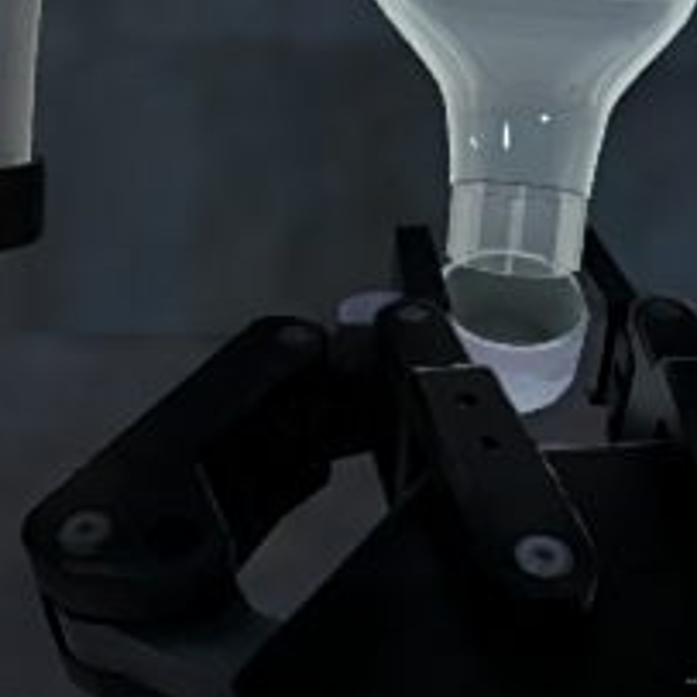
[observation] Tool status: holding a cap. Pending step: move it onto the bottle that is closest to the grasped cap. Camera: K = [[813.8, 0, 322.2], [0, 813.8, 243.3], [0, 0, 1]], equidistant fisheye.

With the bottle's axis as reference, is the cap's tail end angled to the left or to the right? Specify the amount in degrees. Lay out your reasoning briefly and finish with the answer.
Leading end at (511, 296)
10 mm back along its center line: (504, 336)
If it were straight, that would be at (505, 347)
The difference has a component of 2.1 px to the left
At about 5.14 px/mm, that's 2.1 / 5.14 = 0.4 mm
Its tail end leans asin(0.4 / 10) = 2° that way, so its leading end points to the right
Final answer: 2° left
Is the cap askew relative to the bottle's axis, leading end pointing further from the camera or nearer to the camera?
Nearer
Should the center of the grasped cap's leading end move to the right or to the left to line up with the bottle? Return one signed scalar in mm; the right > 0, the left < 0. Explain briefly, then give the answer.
Leading end at (511, 296), bottle at (512, 262)
Gap along the axis ≈ 6.5 mm
Pushed straight on, it lands at (515, 262)
Its miss has a component of 2.7 px to the right
Scale that way ≈ 5.32 px/mm
Offset = 2.7 / 5.32 = 0.5 mm
Final answer: -0.5
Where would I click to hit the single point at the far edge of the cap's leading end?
(518, 250)
